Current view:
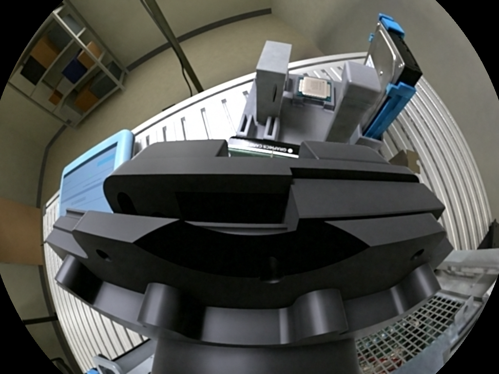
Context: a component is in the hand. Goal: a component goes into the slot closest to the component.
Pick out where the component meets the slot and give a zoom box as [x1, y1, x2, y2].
[200, 40, 350, 190]
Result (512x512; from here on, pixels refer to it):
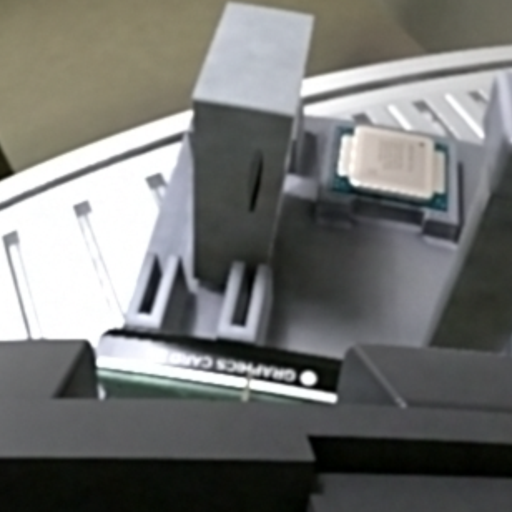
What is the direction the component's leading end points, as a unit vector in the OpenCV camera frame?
[0.23, -0.95, 0.22]
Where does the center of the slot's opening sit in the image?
[254, 182]
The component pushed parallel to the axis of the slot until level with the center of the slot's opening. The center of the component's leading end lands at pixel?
[290, 174]
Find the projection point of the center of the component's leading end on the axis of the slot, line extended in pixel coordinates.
[202, 398]
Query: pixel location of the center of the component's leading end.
[245, 397]
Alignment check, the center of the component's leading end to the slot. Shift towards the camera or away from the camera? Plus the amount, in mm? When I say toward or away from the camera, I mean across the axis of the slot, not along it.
Away, 7.7 mm
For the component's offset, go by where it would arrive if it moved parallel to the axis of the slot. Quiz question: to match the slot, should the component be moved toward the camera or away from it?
Away from it
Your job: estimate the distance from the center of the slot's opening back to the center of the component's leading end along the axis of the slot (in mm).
81.9 mm
